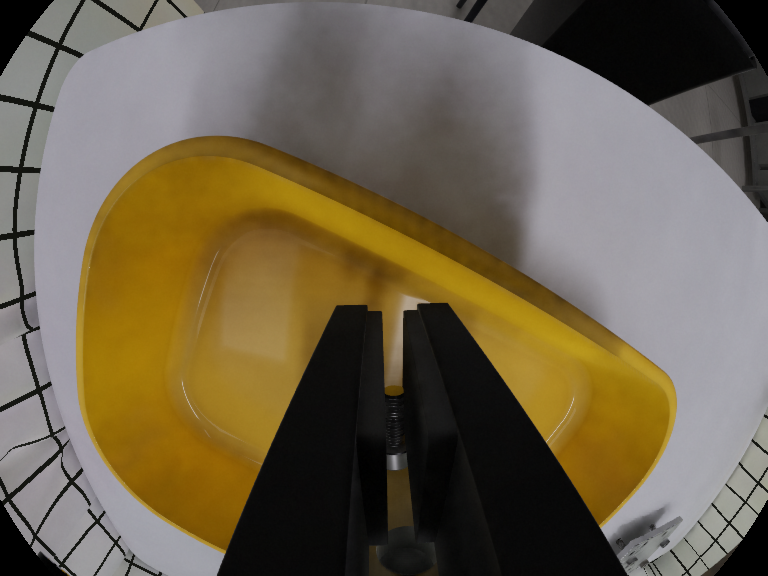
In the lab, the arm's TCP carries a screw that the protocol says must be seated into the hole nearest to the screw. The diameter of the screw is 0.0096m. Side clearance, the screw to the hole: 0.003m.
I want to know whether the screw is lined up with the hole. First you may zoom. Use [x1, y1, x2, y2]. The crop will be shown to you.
[240, 256, 560, 576]
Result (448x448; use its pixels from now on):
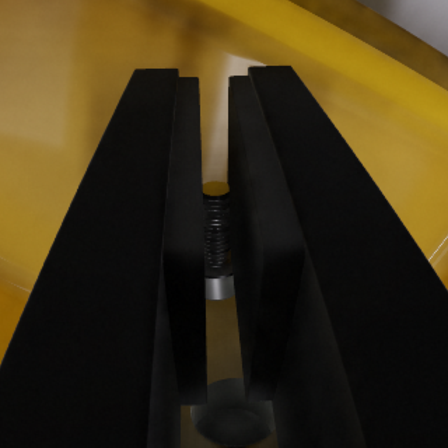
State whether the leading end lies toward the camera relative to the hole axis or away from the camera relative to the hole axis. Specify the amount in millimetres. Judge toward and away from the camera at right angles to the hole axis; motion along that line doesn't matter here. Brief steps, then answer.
Leading end at (215, 284), hole at (235, 410)
Gap along the axis ≈ 17.5 mm
Pushed straight in, it lands at (213, 342)
Its miss has a component of 67.2 px away from the camera
Scale that way ≈ 3.97 px/mm
Offset = 67.2 / 3.97 = 16.9 mm
Final answer: away, 16.9 mm
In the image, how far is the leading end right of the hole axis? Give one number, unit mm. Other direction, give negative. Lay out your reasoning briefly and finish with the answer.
Leading end at (215, 284), hole at (235, 410)
Gap along the axis ≈ 17.5 mm
Pushed straight in, it lands at (213, 342)
Its miss has a component of 27.1 px left
Scale that way ≈ 5.34 px/mm
Offset = 27.1 / 5.34 = 5.1 mm
Final answer: -5.1
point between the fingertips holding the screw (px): (214, 152)
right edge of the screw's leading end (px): (242, 284)
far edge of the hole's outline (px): (237, 378)
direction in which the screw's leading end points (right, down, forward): [0.02, 0.98, 0.18]
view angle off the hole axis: 30 degrees
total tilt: 1 degree
